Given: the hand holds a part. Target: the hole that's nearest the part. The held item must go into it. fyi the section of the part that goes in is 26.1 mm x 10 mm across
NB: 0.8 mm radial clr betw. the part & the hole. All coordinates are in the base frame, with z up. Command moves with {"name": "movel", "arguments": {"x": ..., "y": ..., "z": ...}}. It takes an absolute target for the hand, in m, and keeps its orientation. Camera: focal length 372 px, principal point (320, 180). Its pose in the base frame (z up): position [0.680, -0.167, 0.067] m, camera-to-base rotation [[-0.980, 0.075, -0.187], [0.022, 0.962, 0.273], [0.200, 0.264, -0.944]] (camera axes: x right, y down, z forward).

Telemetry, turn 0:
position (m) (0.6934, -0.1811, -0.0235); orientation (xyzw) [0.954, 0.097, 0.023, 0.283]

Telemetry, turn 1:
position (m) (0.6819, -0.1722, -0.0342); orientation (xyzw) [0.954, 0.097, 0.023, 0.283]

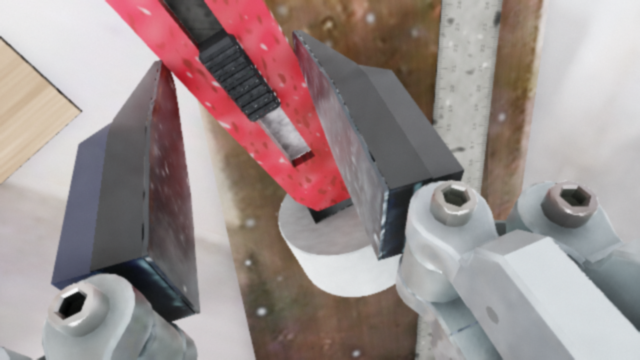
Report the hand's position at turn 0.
(0.6934, -0.1811, -0.0235)
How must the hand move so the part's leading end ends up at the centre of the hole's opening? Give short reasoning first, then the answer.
Now at (0.6819, -0.1722, -0.0342)
Move by (-0.0014, 0.0033, -0.0014)
x: 0.6819 - 0.0014 = 0.6805
y: -0.1722 + 0.0033 = -0.1689
z: -0.0342 - 0.0014 = -0.0356
=> {"name": "movel", "arguments": {"x": 0.6805, "y": -0.1689, "z": -0.0356}}
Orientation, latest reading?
[0.954, 0.097, 0.023, 0.283]
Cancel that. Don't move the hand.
{"name": "movel", "arguments": {"x": 0.6819, "y": -0.1722, "z": -0.0342}}
